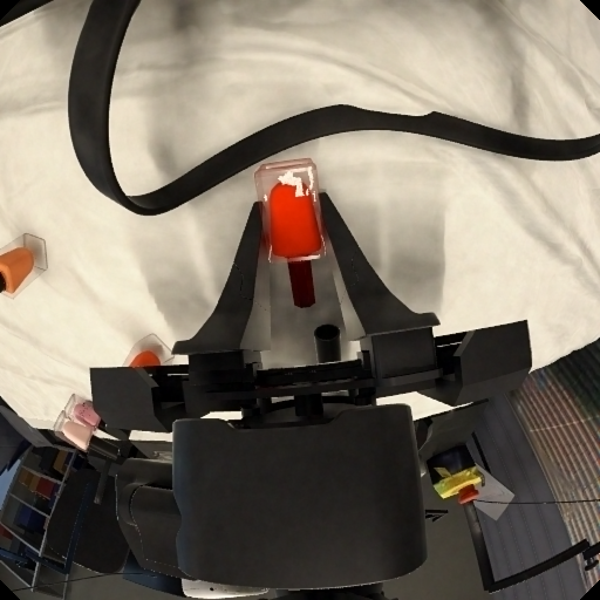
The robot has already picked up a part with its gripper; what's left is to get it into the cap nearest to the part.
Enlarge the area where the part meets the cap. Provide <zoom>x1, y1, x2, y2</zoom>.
<zoom>230, 230, 380, 380</zoom>
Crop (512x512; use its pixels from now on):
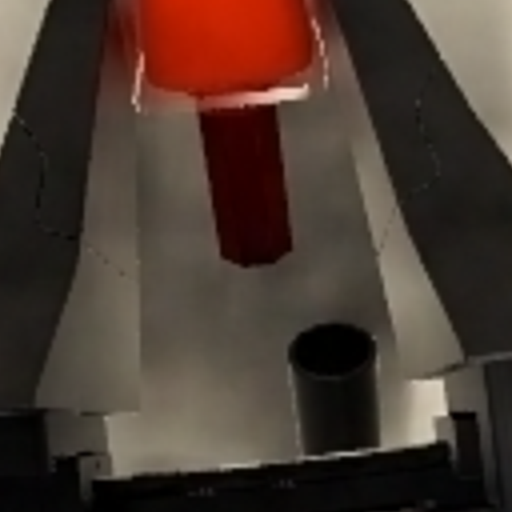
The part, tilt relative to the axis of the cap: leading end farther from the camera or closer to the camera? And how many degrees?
Farther, 1 degree
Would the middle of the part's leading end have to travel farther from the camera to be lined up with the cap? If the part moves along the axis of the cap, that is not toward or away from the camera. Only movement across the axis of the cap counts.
Yes
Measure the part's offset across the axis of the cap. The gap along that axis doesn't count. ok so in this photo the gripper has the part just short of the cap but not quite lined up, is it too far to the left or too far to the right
too far to the left
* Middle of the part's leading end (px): [256, 245]
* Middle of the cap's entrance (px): [332, 349]
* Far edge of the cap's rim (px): [328, 325]
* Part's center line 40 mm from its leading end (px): [224, 21]
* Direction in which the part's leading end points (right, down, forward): [0.12, 0.82, 0.56]
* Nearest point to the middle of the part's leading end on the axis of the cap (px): [320, 227]
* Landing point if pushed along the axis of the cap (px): [274, 366]
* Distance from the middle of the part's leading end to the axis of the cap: 11 mm
